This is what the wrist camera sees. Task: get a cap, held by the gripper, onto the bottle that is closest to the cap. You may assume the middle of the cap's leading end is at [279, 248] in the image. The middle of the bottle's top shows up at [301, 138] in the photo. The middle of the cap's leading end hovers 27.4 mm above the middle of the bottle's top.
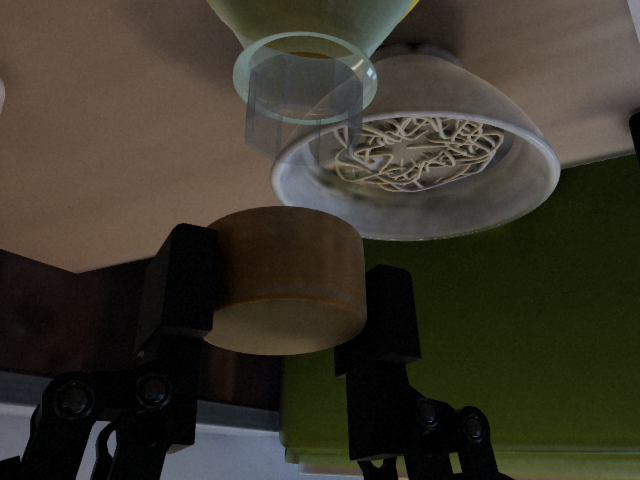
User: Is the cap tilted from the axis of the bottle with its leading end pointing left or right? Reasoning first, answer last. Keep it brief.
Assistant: Leading end at [279, 248]
10 mm back along its center line: [280, 297]
If it were straight, that would be at [275, 300]
The difference has a component of 4.4 px right
At about 5.51 px/mm, that's 4.4 / 5.51 = 0.8 mm
Its tail end leans asin(0.8 / 10) = 5° that way, so its leading end points left
So: Left

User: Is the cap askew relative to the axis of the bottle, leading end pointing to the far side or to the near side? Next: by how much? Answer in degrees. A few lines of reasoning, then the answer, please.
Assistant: If it were straight, the cap would be seen about 70° from end-on
It's seen about 62° from end-on
Its tail end leans 70 - 62 = 8° to the near side, so its leading end points to the far side
So: Far side, 8 degrees

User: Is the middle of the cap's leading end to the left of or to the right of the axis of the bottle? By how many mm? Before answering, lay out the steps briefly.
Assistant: Leading end at [279, 248], bottle at [301, 138]
Gap along the axis ≈ 27.4 mm
Pushed straight on, it lands at [288, 124]
Its miss has a component of 14.0 px left
Scale that way ≈ 4.77 px/mm
Offset = 14.0 / 4.77 = 2.9 mm
So: Left, 2.9 mm

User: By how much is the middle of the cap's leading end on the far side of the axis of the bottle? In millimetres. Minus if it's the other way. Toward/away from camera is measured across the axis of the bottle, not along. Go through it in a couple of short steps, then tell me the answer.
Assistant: Leading end at [279, 248], bottle at [301, 138]
Gap along the axis ≈ 27.4 mm
Pushed straight on, it lands at [288, 124]
Its miss has a component of 12.9 px to the near side
Scale that way ≈ 2.53 px/mm
Offset = 12.9 / 2.53 = 5.1 mm
So: -5.1
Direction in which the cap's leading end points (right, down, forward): [-0.05, -0.88, 0.48]
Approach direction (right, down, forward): [0.04, -0.93, 0.36]
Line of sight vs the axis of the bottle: 59 degrees
